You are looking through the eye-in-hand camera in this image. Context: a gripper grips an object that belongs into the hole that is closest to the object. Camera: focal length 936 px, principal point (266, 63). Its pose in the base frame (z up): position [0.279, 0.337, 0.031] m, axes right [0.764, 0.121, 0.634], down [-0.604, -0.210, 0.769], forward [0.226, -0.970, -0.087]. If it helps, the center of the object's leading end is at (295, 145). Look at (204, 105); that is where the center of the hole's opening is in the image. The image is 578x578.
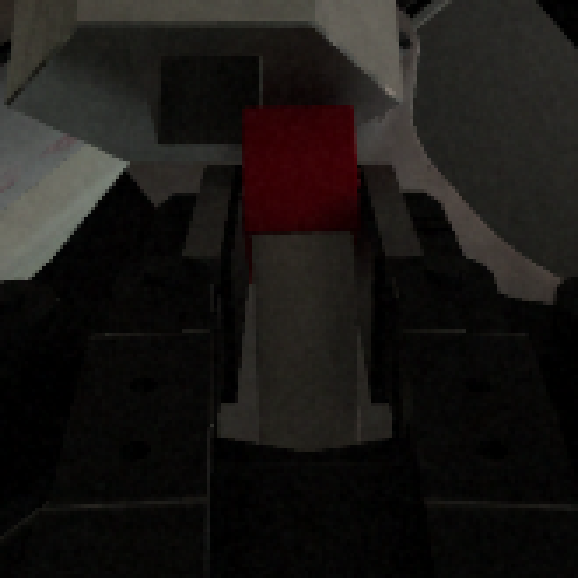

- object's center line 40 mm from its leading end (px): (304, 381)
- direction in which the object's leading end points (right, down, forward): [-0.02, -0.90, 0.43]
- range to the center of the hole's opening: 15.7 cm
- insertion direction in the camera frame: [-0.02, -0.90, 0.43]
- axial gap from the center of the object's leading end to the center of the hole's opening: 2.9 mm
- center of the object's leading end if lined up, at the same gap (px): (204, 121)
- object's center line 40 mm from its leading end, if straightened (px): (302, 381)
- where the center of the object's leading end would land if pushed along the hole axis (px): (295, 129)

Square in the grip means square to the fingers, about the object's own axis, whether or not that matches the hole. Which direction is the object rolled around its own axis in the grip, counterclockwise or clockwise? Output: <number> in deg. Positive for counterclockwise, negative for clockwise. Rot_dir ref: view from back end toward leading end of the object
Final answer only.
-1

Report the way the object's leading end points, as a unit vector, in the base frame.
[0.63, -0.23, -0.74]

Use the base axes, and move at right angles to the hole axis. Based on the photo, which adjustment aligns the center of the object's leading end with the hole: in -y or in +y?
+y

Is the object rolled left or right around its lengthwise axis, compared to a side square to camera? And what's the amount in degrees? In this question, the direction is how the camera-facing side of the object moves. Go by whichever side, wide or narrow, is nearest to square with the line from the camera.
right, 2°

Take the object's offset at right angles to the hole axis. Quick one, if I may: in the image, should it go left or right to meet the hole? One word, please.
left

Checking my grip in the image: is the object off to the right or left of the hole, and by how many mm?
Right, 15.5 mm

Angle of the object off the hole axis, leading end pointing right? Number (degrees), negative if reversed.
0

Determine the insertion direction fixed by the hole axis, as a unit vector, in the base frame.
[0.63, -0.22, -0.74]

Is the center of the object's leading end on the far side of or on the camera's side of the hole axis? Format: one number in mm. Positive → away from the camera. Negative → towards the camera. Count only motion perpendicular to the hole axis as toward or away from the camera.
11.8

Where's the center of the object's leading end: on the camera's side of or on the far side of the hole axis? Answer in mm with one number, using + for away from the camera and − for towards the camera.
11.8

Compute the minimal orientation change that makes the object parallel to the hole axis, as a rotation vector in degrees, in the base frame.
[0, 0, 0]

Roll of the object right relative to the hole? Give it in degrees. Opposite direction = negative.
-1

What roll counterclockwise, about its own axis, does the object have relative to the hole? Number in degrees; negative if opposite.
1
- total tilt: 1°
